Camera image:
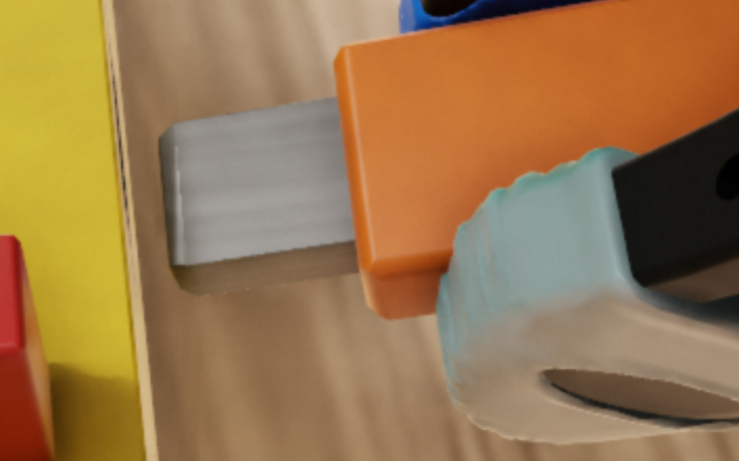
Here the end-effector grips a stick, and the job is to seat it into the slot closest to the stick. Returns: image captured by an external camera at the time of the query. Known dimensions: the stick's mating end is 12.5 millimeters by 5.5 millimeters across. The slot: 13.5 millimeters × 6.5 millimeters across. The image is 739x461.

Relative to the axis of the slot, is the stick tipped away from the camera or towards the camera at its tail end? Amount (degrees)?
Towards, 7°

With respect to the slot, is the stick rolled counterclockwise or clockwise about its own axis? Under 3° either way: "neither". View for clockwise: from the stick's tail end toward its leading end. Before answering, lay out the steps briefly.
Across its leading end, its midline runs from (161, 140) to (173, 286)
Matched to the slot, that would run from (163, 146) to (171, 281)
So it's rolled about 8° counterclockwise
Final answer: Counterclockwise

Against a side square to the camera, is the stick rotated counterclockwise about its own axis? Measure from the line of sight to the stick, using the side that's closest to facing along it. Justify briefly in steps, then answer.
Across its leading end, its midline runs from (161, 140) to (173, 286)
Square to the camera, that would run from (154, 131) to (179, 293)
So it's rolled about 27° clockwise
Final answer: No

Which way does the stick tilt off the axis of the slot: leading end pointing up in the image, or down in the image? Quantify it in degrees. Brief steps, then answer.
Leading end at (167, 212)
30 mm back along its center line: (565, 150)
If it were straight, that would be at (560, 168)
The difference has a component of 18.4 px up in the image
At about 13.42 px/mm, that's 18.4 / 13.42 = 1.4 mm
Its tail end leans asin(1.4 / 30) = 3° that way, so its leading end points down in the image
Final answer: Down, 3°

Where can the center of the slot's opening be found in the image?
(119, 140)

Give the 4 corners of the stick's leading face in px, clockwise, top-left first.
(154, 123), (167, 156), (180, 301), (167, 272)

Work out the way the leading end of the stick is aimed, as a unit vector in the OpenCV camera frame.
[-0.98, 0.14, 0.16]

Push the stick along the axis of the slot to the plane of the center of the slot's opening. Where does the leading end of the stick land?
(125, 217)
